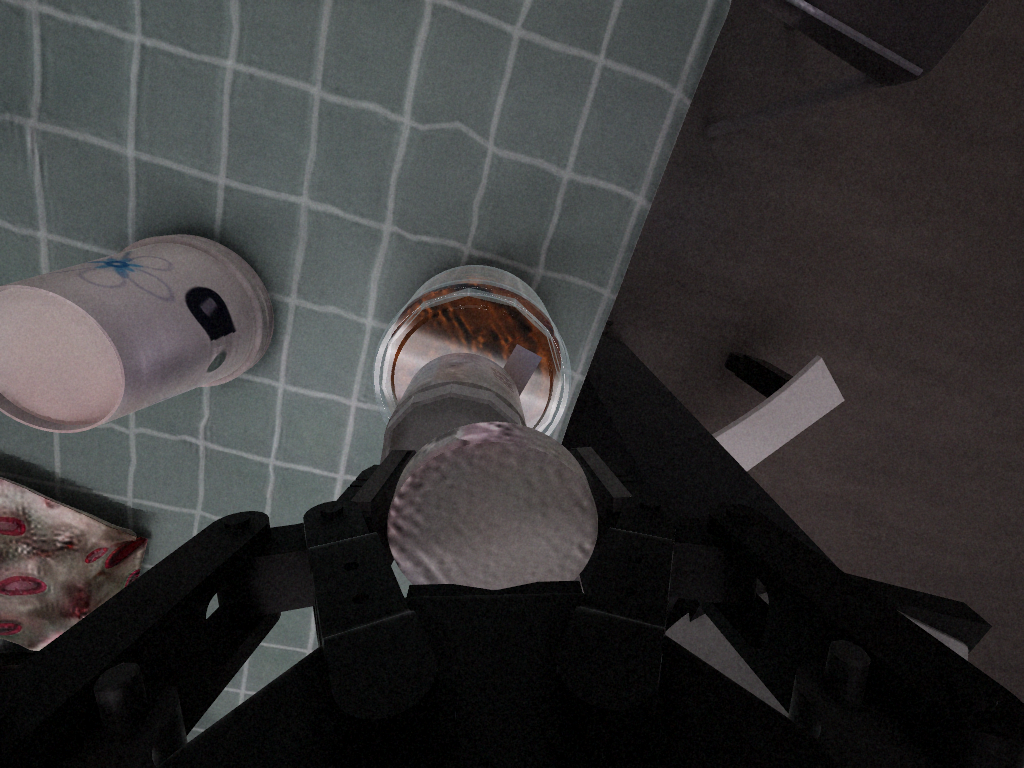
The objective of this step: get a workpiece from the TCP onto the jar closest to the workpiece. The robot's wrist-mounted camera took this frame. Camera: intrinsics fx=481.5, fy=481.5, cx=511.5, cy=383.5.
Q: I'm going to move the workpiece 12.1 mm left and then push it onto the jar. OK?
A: Yes. It's already straight, so go ahead.
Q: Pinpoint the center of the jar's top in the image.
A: (455,462)
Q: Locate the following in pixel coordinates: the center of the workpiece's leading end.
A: (493,509)
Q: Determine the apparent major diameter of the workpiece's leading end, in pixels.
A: 197 px
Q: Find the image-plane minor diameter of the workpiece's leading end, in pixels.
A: 163 px
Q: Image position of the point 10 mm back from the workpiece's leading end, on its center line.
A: (493,533)
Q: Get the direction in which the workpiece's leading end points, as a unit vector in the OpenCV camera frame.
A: [-0.04, -0.37, 0.93]
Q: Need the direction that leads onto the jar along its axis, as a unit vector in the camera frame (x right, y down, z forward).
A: [-0.04, -0.35, 0.93]
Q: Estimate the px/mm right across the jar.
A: 3.1
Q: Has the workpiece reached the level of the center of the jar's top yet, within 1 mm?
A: No
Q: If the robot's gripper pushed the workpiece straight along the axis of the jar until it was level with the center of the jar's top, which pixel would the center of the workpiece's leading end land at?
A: (492,463)
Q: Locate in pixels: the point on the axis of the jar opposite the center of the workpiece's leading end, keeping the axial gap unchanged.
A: (449,508)
